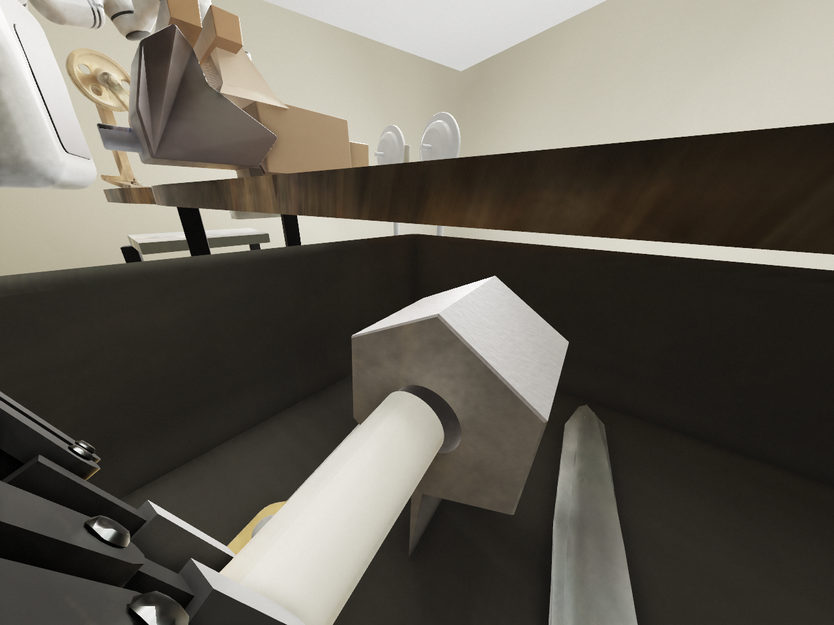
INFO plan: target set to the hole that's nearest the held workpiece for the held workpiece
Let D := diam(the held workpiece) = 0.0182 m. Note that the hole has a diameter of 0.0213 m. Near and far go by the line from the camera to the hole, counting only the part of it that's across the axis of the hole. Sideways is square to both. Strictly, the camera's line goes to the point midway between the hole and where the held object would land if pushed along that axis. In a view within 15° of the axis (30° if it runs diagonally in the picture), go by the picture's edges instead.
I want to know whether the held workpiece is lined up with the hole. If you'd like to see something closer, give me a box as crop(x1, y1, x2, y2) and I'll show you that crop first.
crop(230, 240, 540, 550)
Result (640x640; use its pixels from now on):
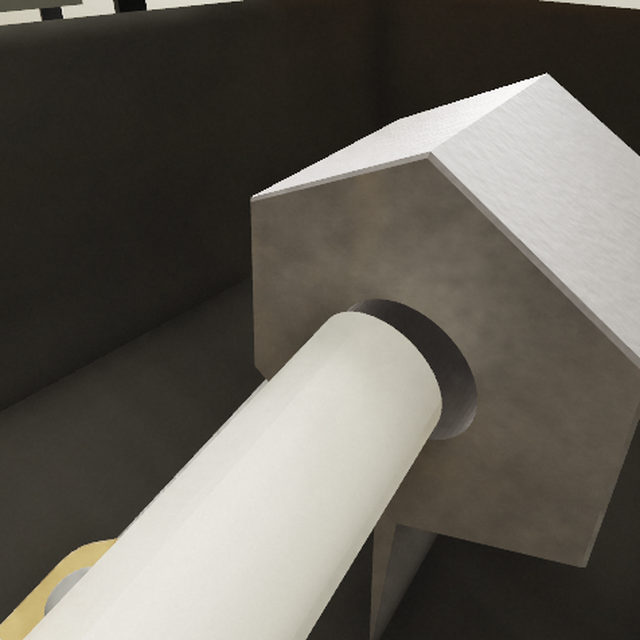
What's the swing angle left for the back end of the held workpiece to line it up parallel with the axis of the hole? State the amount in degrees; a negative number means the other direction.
+3
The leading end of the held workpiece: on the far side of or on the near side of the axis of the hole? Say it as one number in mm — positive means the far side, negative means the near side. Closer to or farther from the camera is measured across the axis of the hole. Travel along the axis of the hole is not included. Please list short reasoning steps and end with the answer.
Leading end at (378, 372), hole at (402, 370)
Gap along the axis ≈ 4.0 mm
Pushed straight in, it lands at (395, 353)
Its miss has a component of 7.2 px to the near side
Scale that way ≈ 5.03 px/mm
Offset = 7.2 / 5.03 = 1.4 mm
Answer: -1.4
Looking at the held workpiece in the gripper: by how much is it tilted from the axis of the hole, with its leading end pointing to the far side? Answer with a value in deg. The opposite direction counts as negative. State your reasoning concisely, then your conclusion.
Leading end at (378, 372)
20 mm back along its center line: (271, 509)
If it were straight, that would be at (267, 498)
The difference has a component of 4.7 px to the far side
At about 4.77 px/mm, that's 4.7 / 4.77 = 1.0 mm
Its back end leans asin(1.0 / 20) = 3° that way, so its leading end points to the near side
Answer: -3
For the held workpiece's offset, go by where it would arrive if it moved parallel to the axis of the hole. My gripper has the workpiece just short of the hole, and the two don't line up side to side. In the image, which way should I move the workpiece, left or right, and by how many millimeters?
Right, 2.0 mm
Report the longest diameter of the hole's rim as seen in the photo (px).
168 px
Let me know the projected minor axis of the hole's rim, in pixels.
106 px
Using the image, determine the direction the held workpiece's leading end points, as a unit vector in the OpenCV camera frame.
[0.52, -0.38, 0.77]
